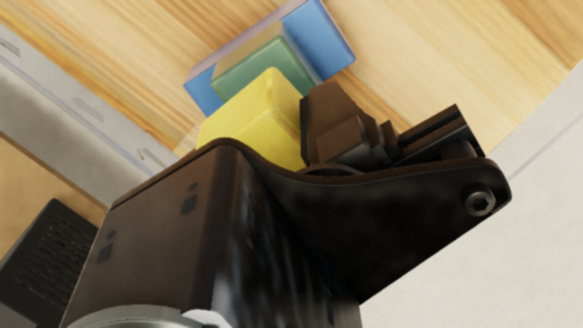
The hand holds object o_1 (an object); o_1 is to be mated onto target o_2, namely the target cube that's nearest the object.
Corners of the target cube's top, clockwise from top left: [208, 83], [280, 34], [331, 108], [261, 154]
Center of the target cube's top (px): [270, 96]

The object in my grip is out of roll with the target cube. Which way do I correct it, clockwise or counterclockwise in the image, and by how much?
Clockwise, by 6°.

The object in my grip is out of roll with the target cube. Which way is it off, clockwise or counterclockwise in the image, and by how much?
Counterclockwise, by 6°.
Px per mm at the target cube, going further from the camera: 2.9
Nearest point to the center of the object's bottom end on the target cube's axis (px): [270, 122]

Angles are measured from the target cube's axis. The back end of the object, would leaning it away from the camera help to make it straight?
No

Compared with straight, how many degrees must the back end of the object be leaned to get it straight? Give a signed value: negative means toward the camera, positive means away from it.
-8°
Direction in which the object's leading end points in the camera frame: [-0.02, -0.50, 0.87]
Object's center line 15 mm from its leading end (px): [269, 153]
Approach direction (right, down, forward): [-0.02, -0.38, 0.93]

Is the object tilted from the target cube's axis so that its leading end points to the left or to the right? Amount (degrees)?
0°

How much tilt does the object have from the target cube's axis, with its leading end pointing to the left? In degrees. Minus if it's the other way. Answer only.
0

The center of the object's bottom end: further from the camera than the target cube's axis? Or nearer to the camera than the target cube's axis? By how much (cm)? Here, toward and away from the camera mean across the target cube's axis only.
Further, 0.2 cm

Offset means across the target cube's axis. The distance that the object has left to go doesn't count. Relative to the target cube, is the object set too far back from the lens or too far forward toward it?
Too far back from the lens, 2 mm.
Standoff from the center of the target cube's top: 2.7 cm
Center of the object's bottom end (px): [269, 129]

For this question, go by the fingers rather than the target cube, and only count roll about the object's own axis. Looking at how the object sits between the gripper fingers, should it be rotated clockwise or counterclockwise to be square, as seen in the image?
Clockwise

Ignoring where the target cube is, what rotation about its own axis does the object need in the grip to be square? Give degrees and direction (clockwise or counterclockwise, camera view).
7° clockwise
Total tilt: 8°
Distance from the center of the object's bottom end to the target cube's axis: 0.2 cm
